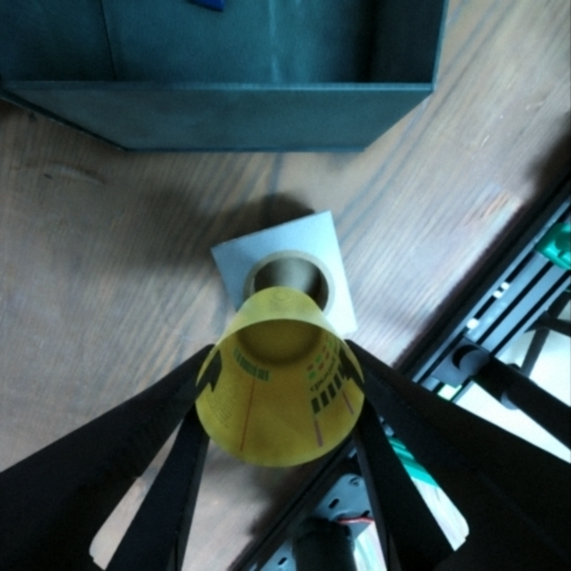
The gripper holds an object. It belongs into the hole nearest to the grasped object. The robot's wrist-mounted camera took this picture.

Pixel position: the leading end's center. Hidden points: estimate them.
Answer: (279, 326)

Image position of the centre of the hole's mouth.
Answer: (289, 294)

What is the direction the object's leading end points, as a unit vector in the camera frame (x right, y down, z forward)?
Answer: [-0.04, -0.17, 0.98]

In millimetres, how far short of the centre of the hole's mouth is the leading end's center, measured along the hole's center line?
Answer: 19.6 mm

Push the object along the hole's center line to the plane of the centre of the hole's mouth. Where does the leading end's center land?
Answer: (279, 313)

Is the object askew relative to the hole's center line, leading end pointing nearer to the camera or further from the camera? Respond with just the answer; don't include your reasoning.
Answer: further

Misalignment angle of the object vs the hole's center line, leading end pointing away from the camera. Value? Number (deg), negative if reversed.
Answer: 6

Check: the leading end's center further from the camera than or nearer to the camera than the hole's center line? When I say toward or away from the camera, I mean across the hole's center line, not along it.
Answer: further

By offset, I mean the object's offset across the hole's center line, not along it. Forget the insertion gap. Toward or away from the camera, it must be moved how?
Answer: Toward the camera

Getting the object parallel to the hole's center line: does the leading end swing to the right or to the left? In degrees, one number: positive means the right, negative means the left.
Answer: 1
